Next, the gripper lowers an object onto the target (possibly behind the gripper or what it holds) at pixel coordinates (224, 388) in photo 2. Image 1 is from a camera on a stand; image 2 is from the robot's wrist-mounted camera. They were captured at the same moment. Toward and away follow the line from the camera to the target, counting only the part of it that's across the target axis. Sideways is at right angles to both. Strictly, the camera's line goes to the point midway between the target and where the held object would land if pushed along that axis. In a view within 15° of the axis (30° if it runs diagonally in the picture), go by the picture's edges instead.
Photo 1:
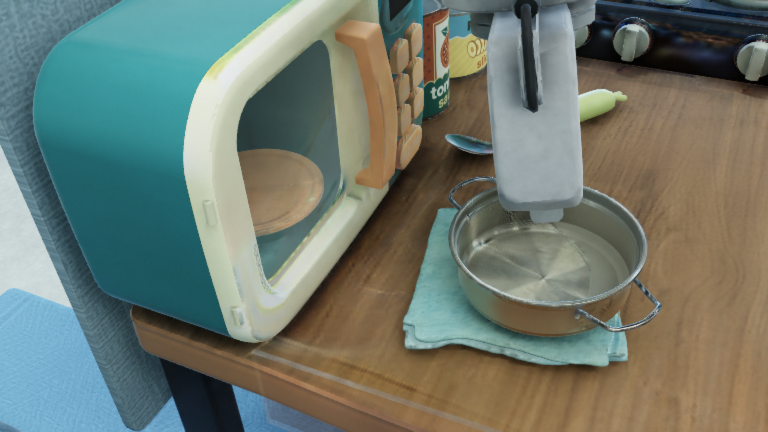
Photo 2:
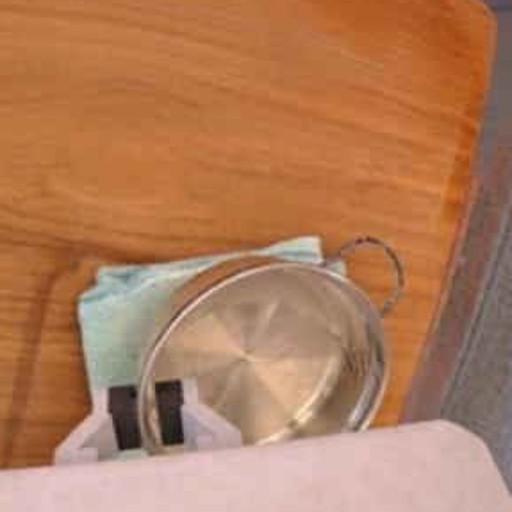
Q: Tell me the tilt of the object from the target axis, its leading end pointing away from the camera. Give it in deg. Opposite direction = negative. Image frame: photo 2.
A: -1

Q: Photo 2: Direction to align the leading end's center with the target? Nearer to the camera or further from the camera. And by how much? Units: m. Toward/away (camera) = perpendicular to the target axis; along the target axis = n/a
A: 0.0090 m further

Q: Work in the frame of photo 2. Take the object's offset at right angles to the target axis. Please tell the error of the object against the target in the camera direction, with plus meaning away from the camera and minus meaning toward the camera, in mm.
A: -9.0 mm

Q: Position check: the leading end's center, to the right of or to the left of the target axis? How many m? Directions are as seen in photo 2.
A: 0.0136 m right

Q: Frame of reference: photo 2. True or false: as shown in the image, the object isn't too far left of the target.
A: True

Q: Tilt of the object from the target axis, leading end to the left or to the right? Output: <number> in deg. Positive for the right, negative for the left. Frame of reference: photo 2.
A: +1
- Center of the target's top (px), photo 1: (514, 274)
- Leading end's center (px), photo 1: (542, 279)
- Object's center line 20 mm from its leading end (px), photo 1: (544, 251)
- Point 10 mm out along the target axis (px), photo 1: (516, 261)
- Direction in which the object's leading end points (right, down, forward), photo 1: [0.07, 0.78, 0.62]
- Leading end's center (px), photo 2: (244, 359)
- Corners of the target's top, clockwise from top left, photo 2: (79, 282), (348, 253), (329, 465), (109, 510)
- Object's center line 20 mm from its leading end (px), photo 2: (262, 382)
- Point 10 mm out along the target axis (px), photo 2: (232, 399)
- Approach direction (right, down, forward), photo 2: [-0.26, -0.44, 0.86]
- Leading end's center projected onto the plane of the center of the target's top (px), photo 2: (239, 354)
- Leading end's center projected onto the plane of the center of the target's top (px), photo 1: (541, 286)
